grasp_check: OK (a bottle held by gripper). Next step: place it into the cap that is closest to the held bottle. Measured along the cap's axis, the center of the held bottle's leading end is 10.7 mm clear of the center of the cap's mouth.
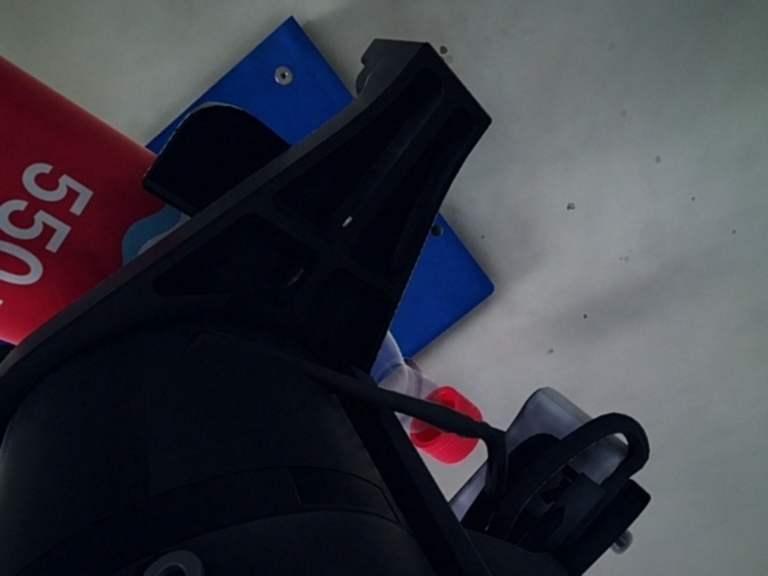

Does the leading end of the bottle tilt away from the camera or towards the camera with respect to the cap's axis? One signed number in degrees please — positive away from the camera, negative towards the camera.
14.0
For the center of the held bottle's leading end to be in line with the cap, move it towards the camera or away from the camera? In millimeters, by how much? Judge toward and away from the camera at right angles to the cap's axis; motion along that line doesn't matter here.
Away, 1.7 mm
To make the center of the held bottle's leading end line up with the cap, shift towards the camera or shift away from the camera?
Away
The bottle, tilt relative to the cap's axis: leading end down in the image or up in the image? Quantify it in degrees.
Up, 6.9°
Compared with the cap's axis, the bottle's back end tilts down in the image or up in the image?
Down
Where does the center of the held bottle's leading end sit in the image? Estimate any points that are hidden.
(419, 404)
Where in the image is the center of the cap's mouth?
(433, 416)
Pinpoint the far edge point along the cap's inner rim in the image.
(421, 407)
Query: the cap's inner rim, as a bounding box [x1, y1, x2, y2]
[414, 391, 454, 442]
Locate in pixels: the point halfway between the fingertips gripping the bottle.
(163, 258)
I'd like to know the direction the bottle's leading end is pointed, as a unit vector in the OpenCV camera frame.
[0.69, 0.46, 0.56]
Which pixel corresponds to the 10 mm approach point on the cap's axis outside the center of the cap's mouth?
(418, 405)
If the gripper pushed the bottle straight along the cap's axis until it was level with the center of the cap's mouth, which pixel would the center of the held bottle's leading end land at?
(435, 416)
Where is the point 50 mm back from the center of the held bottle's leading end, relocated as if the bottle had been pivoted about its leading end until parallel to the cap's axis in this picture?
(334, 343)
